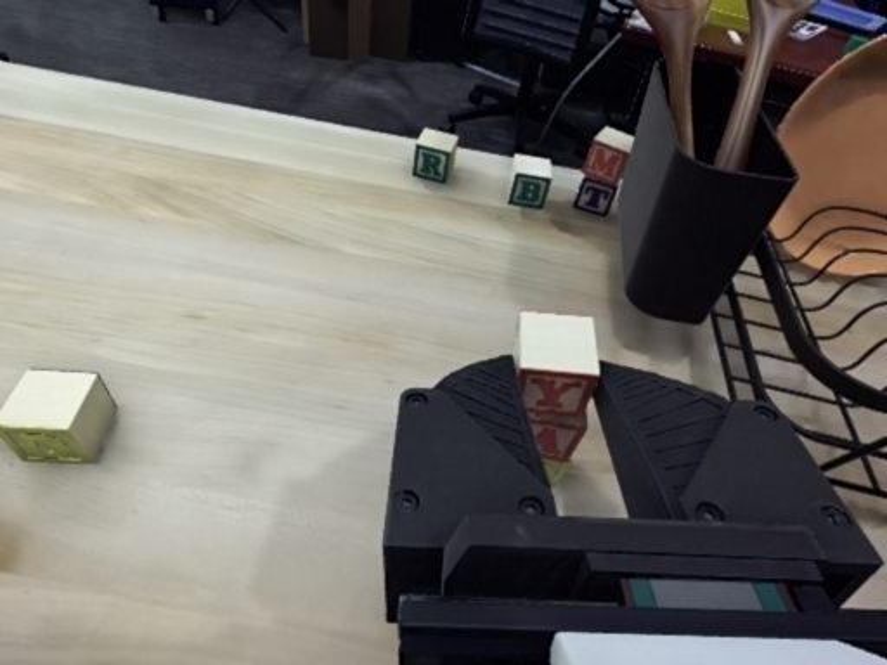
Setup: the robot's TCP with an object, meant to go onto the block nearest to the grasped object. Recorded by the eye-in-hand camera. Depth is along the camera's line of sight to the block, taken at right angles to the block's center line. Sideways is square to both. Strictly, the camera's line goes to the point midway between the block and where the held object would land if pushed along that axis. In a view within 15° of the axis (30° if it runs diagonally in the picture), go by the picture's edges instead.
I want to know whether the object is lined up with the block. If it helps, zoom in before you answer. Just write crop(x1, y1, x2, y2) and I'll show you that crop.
crop(430, 270, 610, 450)
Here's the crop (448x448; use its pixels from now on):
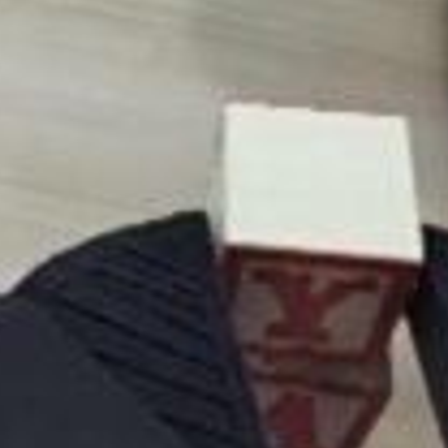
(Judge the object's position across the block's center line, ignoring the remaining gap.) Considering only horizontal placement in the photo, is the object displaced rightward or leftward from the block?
It's displaced leftward.
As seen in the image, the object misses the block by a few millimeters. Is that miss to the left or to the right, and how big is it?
To the left, 4.2 mm
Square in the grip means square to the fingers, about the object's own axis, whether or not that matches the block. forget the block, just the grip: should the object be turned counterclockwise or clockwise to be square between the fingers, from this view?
counterclockwise
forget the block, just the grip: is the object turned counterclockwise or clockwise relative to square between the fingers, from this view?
clockwise
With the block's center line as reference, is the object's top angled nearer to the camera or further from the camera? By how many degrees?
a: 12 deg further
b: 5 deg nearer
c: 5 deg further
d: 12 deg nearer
b
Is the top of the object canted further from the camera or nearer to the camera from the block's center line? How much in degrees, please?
5 deg nearer
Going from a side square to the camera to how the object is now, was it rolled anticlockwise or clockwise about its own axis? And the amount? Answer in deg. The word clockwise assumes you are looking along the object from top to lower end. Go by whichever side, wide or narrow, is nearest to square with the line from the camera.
15 deg anticlockwise
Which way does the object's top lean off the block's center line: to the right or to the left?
Left
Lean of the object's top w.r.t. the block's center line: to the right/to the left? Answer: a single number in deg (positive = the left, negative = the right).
5
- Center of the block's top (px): [305, 306]
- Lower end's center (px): [287, 285]
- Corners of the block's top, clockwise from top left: [222, 225], [382, 253], [396, 394], [220, 364]
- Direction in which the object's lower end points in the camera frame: [-0.02, 0.66, 0.75]
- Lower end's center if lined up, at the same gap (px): [310, 295]
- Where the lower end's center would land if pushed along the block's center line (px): [282, 296]
